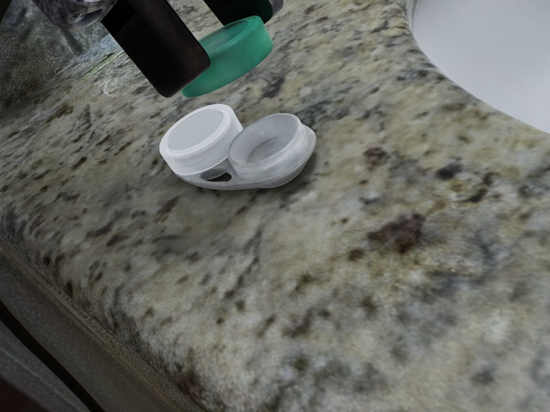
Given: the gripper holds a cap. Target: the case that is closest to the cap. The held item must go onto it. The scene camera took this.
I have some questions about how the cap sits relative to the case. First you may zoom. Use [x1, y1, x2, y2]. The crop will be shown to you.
[140, 10, 380, 250]
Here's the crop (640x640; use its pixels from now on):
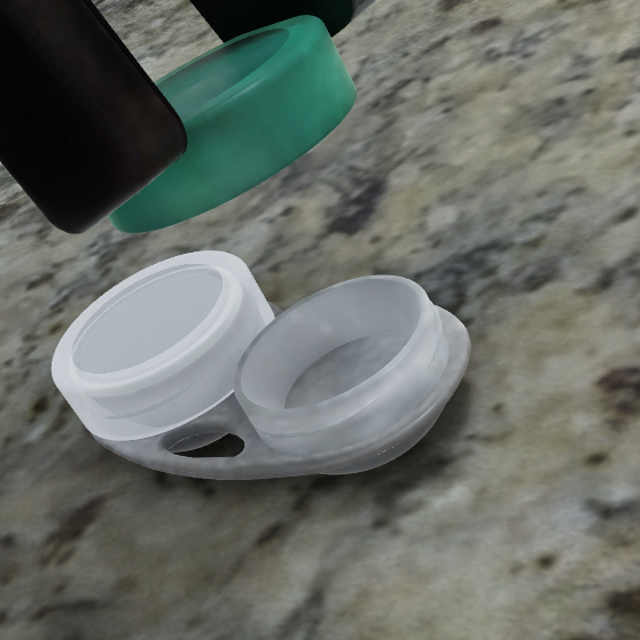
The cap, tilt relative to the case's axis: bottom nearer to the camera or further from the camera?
Nearer
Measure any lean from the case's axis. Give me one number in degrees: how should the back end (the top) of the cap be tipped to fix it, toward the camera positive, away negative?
+8°
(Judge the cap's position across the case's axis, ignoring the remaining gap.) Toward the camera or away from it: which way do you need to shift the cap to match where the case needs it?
Away
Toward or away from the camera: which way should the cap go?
Away from the camera
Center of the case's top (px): x=328, y=341
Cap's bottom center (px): x=234, y=158
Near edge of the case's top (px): x=356, y=392
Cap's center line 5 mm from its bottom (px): x=212, y=118
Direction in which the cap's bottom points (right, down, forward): [0.45, 0.76, 0.46]
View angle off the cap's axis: 77°
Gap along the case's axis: 27.7 mm
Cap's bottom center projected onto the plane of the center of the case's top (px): x=339, y=349
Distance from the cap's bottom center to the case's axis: 3.0 mm
